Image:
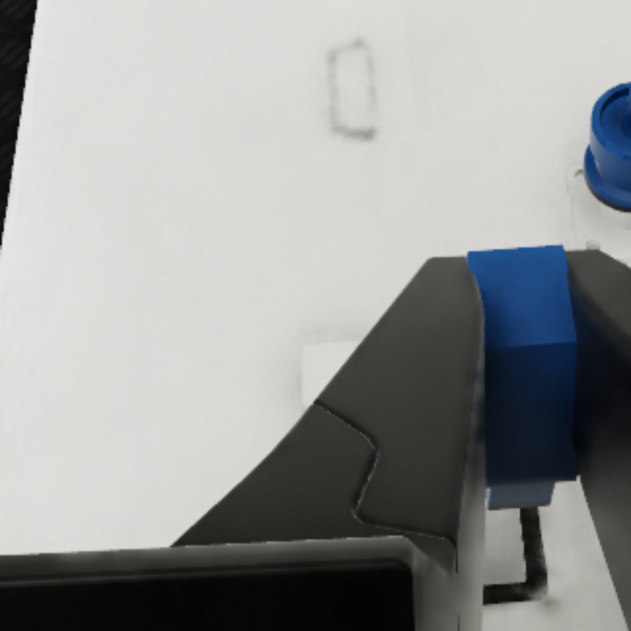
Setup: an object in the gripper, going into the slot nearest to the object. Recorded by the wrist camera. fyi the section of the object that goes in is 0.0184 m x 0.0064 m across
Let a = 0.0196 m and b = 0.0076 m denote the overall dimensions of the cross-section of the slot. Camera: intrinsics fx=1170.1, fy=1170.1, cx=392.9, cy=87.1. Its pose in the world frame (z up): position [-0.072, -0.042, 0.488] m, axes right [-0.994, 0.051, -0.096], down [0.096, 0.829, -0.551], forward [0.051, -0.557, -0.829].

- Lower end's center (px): [506, 421]
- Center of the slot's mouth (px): [490, 504]
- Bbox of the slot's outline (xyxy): [455, 428, 527, 586]
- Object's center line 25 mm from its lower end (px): [521, 304]
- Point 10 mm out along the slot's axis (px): [487, 484]
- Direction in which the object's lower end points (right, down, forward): [0.02, 0.64, 0.77]
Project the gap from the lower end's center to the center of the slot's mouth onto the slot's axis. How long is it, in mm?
Can't tell exactly from nearly end-on: probably 27 to 45 mm. A look from the side would help.
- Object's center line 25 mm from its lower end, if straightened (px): [502, 331]
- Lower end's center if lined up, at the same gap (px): [481, 419]
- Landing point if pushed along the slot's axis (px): [511, 506]
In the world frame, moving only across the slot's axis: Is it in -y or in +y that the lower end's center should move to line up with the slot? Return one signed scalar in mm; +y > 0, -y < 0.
-0.4
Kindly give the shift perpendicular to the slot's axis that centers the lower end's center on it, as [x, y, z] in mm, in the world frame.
[2.7, -0.4, 0.0]
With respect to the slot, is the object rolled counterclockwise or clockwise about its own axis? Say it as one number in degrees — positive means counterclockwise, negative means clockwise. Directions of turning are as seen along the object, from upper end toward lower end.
+2
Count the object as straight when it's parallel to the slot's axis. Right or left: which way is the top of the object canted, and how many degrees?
Right, 4 degrees
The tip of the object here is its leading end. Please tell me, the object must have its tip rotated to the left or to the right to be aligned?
To the right.
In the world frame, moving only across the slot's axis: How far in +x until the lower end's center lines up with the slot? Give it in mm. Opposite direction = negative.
+2.7
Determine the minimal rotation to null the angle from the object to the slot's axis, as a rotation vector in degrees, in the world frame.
[-6, 5, 0]
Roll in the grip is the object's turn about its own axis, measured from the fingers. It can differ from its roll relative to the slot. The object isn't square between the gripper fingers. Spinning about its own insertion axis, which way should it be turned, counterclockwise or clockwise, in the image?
clockwise
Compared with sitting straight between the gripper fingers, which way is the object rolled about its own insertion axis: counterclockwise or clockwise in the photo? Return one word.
counterclockwise
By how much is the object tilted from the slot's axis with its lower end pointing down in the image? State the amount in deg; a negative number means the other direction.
+6
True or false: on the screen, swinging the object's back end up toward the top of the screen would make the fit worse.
True
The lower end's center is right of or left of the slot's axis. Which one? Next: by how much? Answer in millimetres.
Right, 2.7 mm
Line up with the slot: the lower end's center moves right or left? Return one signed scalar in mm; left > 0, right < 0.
+2.7
